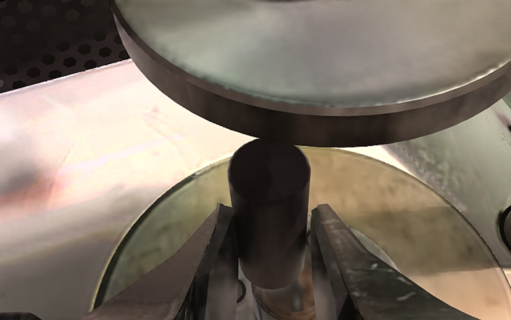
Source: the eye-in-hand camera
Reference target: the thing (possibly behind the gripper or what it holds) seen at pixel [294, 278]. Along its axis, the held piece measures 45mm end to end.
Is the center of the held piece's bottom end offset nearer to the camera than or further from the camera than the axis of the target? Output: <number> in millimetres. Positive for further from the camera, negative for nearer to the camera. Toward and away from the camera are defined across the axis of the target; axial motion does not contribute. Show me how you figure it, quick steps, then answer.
Lower end at (271, 260), target at (294, 278)
Gap along the axis ≈ 5.8 mm
Pushed straight on, it lands at (272, 269)
Its miss has a component of 9.5 px further from the camera
Scale that way ≈ 3.29 px/mm
Offset = 9.5 / 3.29 = 2.9 mm
So: 2.9
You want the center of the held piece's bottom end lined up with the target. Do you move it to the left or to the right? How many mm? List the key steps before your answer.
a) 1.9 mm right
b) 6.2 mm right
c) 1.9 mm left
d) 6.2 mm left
Lower end at (271, 260), target at (294, 278)
Gap along the axis ≈ 5.8 mm
Pushed straight on, it lands at (272, 269)
Its miss has a component of 21.9 px to the left
Scale that way ≈ 3.53 px/mm
Offset = 21.9 / 3.53 = 6.2 mm
So: b
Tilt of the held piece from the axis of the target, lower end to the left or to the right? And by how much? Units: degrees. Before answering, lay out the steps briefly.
Lower end at (271, 260)
30 mm back along its center line: (270, 204)
If it were straight, that would be at (270, 204)
The difference has a component of 0.2 px to the left
At about 4.27 px/mm, that's 0.2 / 4.27 = 0.0 mm
Its back end leans asin(0.0 / 30) = 0° that way
So: 0 deg
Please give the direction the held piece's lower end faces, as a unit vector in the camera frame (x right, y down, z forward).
[0.04, 0.58, 0.81]
